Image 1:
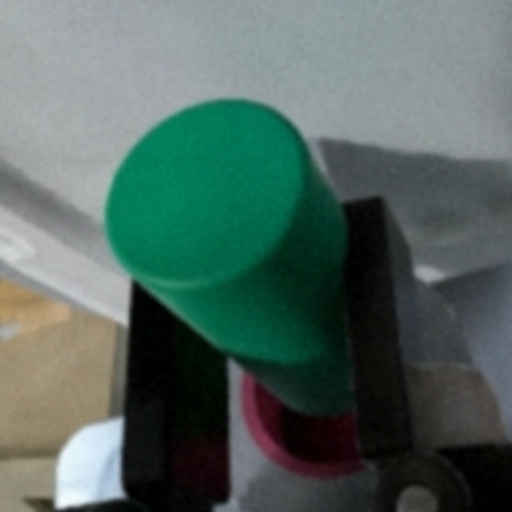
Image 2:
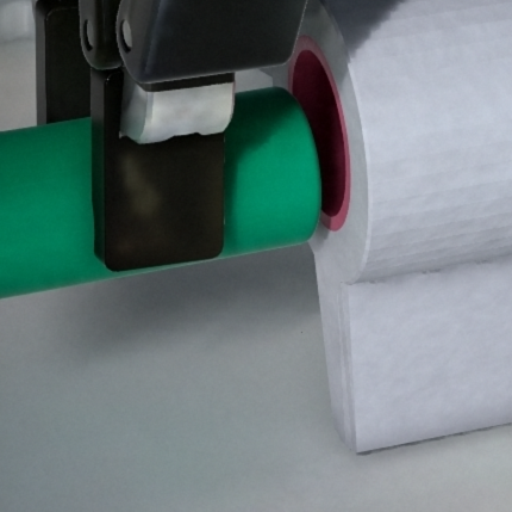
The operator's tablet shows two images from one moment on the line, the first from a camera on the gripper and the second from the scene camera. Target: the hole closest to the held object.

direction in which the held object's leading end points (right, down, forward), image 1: [0.24, 0.51, 0.82]
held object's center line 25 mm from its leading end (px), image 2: (163, 186)
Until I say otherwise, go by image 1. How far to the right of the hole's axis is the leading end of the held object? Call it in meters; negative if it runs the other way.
+0.0013
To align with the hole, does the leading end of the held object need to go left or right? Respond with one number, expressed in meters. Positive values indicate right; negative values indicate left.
-0.0013
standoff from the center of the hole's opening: 0.0043 m
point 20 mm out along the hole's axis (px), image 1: (304, 344)
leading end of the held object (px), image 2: (294, 164)
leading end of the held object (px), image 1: (332, 342)
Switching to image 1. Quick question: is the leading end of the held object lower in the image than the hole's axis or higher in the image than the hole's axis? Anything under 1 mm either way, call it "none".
higher
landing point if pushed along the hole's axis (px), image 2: (316, 160)
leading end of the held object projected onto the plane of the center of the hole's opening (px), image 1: (337, 350)
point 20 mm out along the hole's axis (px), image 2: (212, 151)
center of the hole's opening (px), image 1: (329, 381)
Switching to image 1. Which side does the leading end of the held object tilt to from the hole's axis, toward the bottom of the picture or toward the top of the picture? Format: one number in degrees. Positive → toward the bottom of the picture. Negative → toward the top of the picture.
-1.9
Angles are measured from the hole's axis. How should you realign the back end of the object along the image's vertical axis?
Tilt it up
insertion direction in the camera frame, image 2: [0.94, -0.16, 0.31]
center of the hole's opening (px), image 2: (318, 133)
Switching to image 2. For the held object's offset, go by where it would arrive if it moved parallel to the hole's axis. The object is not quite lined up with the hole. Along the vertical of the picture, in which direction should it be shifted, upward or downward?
Upward
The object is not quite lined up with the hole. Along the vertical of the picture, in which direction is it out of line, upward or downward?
Downward
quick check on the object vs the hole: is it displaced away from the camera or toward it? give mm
away from the camera, 4.2 mm
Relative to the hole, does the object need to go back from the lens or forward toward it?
Forward toward the lens, 4.2 mm.
